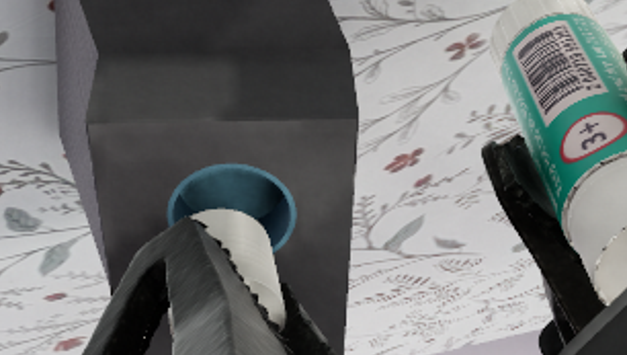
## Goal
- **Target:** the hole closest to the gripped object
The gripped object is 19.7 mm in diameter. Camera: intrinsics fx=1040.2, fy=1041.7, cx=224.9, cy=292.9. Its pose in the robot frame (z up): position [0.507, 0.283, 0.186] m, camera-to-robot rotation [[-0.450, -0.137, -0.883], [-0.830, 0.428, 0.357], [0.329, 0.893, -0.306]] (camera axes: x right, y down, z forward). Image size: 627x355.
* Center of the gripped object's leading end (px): (217, 253)
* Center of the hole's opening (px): (231, 216)
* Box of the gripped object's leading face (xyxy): [164, 208, 270, 295]
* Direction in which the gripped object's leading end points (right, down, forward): [-0.09, -0.61, 0.79]
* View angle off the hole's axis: 39°
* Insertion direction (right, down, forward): [0.02, -0.68, 0.73]
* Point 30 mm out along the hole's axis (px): (229, 322)
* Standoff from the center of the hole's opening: 16.8 mm
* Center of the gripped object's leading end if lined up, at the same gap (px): (230, 272)
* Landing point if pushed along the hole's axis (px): (219, 197)

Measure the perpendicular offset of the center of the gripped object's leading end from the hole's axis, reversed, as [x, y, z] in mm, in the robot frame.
[-4.4, 0.6, 2.9]

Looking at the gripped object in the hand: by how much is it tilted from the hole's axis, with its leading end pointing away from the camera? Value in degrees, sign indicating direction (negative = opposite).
5

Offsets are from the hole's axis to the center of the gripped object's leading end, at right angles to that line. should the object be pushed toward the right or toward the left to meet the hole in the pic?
toward the right

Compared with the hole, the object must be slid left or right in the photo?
Right

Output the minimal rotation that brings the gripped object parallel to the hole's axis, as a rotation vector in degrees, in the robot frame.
[-7, -1, 5]

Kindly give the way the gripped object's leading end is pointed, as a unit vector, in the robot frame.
[-0.57, 0.10, -0.82]

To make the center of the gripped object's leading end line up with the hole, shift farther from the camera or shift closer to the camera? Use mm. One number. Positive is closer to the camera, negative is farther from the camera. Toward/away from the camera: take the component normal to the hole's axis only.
-4.7

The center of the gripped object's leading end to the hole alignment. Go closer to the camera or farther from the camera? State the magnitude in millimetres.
Farther, 4.7 mm

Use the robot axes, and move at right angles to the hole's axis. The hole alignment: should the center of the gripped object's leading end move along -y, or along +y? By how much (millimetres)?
+y, 0.6 mm
